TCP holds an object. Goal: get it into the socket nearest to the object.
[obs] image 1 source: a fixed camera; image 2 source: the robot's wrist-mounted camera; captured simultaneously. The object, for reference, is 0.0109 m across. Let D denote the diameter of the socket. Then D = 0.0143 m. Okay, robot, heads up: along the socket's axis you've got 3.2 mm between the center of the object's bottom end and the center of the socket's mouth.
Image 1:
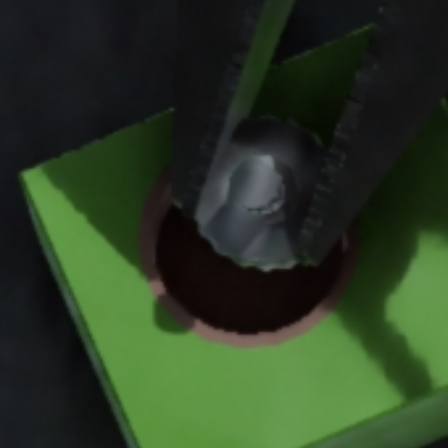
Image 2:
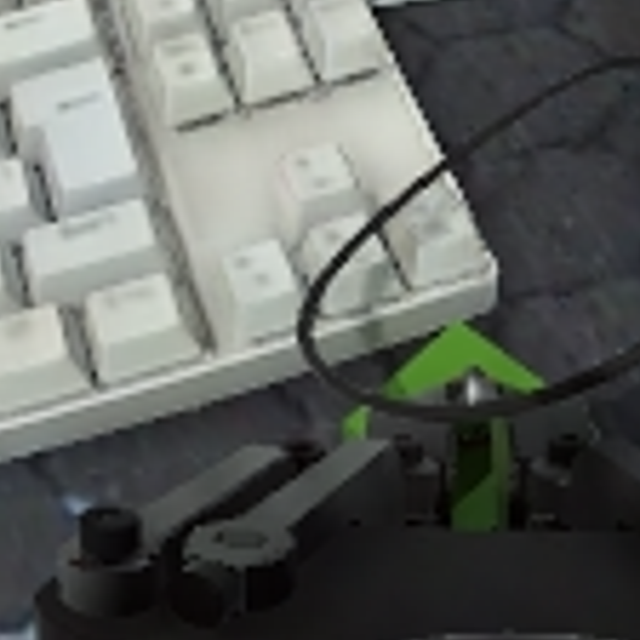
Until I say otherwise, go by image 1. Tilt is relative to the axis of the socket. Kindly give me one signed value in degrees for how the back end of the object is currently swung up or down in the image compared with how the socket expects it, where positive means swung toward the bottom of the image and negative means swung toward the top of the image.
+7°
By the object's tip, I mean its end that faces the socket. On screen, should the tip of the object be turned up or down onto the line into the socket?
down
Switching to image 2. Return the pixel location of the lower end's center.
(470, 416)
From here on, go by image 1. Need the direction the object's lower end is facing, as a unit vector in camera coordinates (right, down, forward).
[0.06, -0.01, 1.00]
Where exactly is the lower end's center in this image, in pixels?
(271, 196)
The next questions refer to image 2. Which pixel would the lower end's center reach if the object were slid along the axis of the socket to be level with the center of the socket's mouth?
(469, 424)
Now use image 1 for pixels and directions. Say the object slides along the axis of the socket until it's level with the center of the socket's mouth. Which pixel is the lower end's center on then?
(271, 204)
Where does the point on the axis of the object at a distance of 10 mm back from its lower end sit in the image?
(257, 186)
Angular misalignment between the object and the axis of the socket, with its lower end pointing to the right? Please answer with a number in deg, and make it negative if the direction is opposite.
5
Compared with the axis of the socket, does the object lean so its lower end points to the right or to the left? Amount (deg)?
5° right
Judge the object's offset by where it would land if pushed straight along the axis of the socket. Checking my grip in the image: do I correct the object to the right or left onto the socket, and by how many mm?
Left, 1.6 mm
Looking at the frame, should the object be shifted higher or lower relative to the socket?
Lower
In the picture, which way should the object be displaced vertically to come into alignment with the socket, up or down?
Down
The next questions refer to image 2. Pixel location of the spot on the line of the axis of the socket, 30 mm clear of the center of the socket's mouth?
(476, 325)
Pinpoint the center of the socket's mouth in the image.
(472, 410)
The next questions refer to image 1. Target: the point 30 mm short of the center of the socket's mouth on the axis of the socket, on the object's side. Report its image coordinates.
(245, 155)
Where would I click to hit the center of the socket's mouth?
(248, 238)
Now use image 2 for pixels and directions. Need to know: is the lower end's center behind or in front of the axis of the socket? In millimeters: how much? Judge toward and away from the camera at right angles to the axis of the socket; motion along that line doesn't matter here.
3.0 mm in front
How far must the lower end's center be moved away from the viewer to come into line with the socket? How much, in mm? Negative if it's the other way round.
3.0
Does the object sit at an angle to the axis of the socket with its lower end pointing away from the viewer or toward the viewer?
toward
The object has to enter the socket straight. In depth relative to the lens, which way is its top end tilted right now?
Away from the lens
